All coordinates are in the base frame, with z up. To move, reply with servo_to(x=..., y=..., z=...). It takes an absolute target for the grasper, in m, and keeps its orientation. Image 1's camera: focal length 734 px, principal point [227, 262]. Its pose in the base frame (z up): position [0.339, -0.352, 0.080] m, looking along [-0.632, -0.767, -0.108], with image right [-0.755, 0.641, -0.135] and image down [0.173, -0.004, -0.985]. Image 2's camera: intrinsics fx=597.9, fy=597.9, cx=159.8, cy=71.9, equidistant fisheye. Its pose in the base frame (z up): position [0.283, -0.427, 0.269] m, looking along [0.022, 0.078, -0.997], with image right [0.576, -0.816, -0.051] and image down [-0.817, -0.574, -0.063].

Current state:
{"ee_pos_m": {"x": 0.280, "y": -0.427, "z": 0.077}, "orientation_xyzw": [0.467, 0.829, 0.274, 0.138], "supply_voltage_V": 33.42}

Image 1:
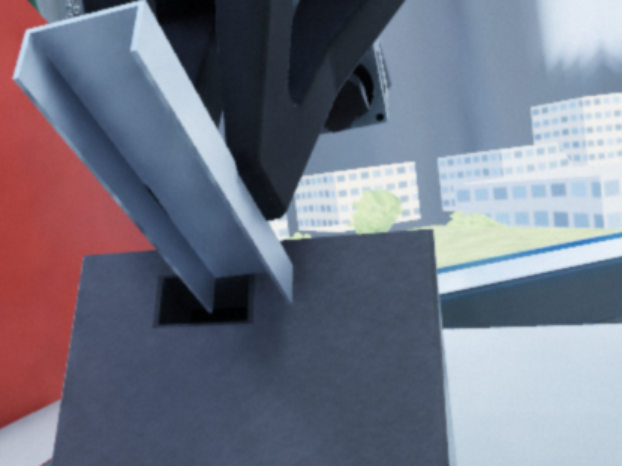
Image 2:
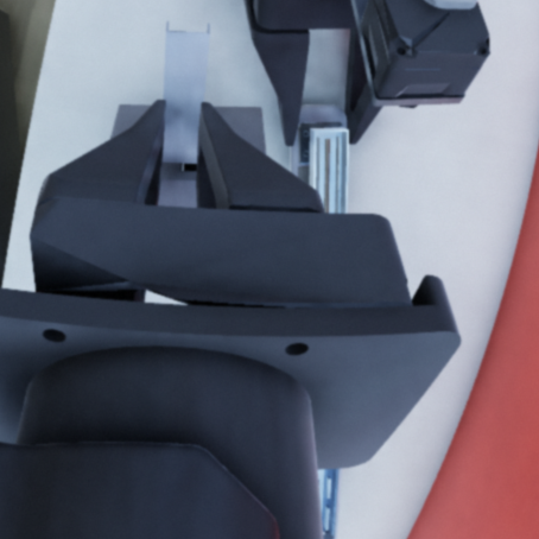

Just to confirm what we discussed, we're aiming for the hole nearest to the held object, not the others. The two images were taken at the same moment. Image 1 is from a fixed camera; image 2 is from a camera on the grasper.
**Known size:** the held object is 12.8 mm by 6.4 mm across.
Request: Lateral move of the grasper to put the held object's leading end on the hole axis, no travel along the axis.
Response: servo_to(x=0.285, y=-0.434, z=0.077)
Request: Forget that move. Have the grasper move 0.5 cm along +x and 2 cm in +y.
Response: servo_to(x=0.285, y=-0.407, z=0.077)
